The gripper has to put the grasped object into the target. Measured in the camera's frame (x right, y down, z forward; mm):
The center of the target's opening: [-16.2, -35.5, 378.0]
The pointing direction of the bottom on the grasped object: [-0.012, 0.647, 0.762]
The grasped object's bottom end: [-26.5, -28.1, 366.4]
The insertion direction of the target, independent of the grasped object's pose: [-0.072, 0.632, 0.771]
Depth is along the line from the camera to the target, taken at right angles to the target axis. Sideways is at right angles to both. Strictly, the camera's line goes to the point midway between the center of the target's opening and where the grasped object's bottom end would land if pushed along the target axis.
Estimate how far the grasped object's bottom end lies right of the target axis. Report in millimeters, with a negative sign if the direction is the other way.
-10.7
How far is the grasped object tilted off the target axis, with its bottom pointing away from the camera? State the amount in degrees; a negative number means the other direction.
-1
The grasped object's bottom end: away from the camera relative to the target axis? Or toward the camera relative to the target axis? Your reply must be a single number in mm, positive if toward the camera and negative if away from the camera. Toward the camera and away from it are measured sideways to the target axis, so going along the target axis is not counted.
+13.0
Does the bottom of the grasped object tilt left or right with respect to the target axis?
Right
